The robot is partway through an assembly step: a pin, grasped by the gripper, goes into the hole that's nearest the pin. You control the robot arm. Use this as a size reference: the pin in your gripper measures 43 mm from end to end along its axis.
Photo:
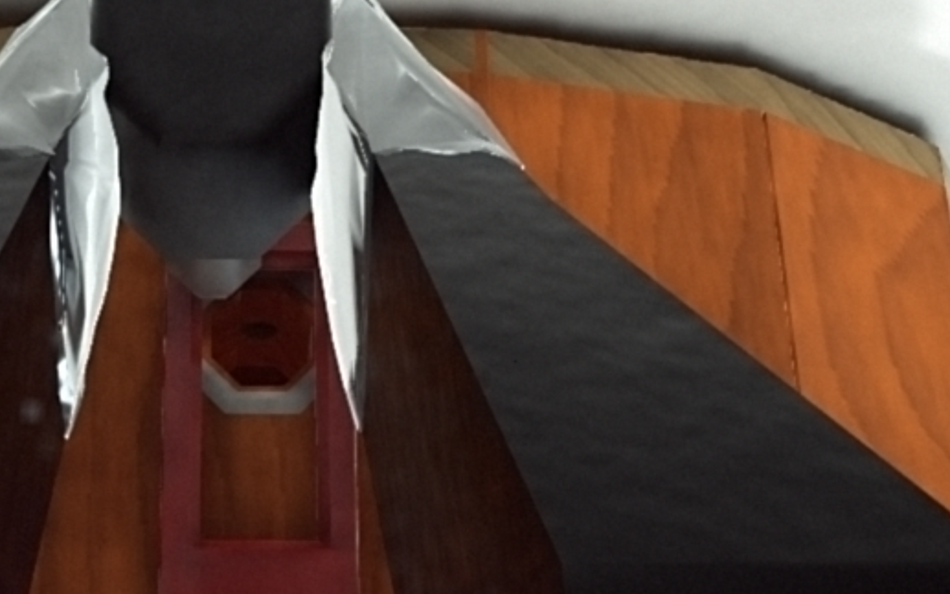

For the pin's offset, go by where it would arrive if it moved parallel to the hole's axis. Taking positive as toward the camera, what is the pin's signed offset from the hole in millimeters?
-10 mm
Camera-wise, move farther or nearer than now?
Nearer
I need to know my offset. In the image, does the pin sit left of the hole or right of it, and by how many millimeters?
Left of it, 4 mm
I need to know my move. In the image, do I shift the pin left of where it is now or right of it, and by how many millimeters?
Right of it, 4 mm
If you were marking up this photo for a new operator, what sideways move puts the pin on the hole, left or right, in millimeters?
Right, 4 mm
